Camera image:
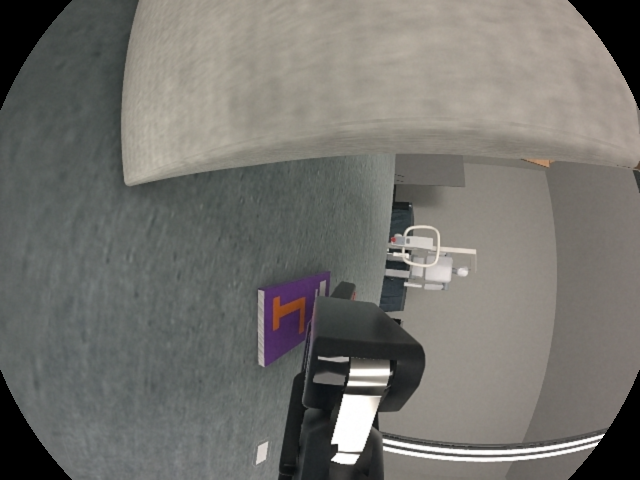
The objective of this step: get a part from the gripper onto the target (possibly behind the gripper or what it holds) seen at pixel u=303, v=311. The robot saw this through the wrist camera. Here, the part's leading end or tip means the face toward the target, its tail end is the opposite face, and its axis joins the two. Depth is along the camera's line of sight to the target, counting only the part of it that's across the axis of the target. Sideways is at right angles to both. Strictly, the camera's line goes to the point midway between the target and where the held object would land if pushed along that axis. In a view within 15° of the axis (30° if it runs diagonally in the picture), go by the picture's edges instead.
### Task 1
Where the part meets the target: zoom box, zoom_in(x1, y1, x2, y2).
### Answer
zoom_in(180, 220, 410, 450)
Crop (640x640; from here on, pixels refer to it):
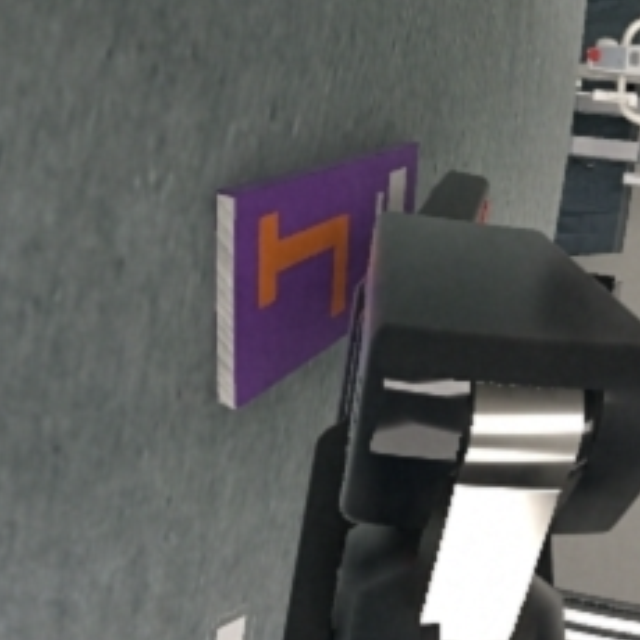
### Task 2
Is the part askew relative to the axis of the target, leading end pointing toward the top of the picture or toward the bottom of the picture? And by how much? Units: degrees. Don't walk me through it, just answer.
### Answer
Up, 1 deg
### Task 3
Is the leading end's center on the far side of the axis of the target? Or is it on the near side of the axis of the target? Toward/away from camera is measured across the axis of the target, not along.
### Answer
Far side
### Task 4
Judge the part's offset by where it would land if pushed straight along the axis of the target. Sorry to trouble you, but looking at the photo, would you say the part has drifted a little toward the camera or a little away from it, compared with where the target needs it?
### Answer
away
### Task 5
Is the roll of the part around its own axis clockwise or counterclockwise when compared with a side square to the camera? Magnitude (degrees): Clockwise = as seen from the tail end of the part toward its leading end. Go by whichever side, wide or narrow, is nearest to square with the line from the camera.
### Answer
Counterclockwise, 27 deg
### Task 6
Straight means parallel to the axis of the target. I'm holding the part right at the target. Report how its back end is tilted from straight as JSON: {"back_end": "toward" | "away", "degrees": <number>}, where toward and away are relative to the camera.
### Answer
{"back_end": "away", "degrees": 13}
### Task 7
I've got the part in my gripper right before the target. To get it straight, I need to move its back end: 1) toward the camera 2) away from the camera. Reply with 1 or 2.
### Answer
1
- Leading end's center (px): (395, 295)
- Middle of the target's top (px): (343, 255)
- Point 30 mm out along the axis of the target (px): (429, 275)
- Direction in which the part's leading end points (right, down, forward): [-0.95, -0.18, 0.24]
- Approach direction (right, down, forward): [-0.90, -0.07, 0.44]
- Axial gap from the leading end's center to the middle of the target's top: 18.6 mm
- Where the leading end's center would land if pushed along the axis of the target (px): (344, 282)
